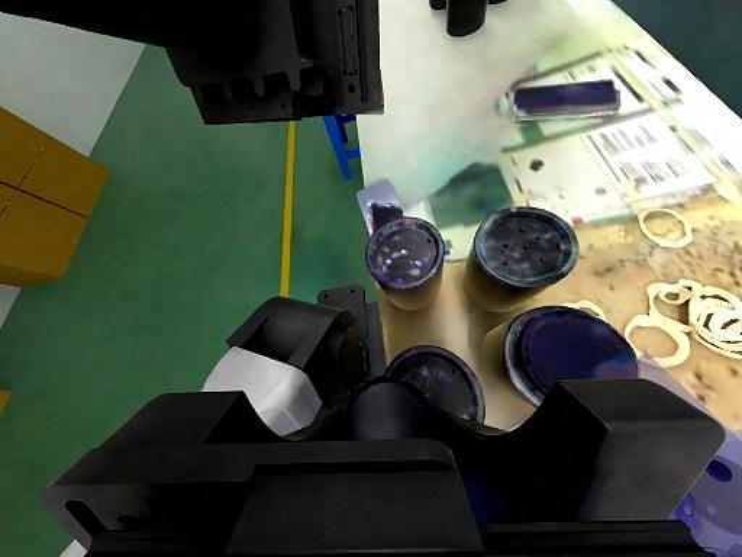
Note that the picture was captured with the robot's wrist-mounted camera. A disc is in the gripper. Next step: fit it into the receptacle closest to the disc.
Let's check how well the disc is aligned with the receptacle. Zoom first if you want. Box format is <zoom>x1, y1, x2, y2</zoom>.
<zoom>280, 247, 590, 557</zoom>
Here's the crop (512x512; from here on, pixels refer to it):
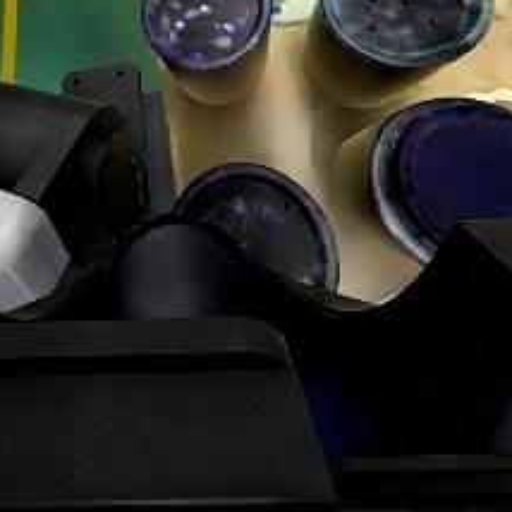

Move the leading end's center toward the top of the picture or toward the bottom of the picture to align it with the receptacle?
up

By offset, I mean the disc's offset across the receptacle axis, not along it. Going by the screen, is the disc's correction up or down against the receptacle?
The correction is up on the screen.

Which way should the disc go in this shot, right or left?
It should go right.

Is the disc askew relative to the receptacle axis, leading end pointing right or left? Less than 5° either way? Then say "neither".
left

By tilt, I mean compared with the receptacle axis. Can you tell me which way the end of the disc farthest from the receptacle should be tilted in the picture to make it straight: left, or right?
Left
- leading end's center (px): (179, 290)
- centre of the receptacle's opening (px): (246, 250)
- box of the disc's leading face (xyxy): [107, 212, 251, 381]
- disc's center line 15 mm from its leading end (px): (180, 300)
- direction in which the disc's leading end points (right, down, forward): [0.04, 0.37, 0.93]
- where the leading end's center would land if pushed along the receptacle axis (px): (183, 284)
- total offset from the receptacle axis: 31.3 mm
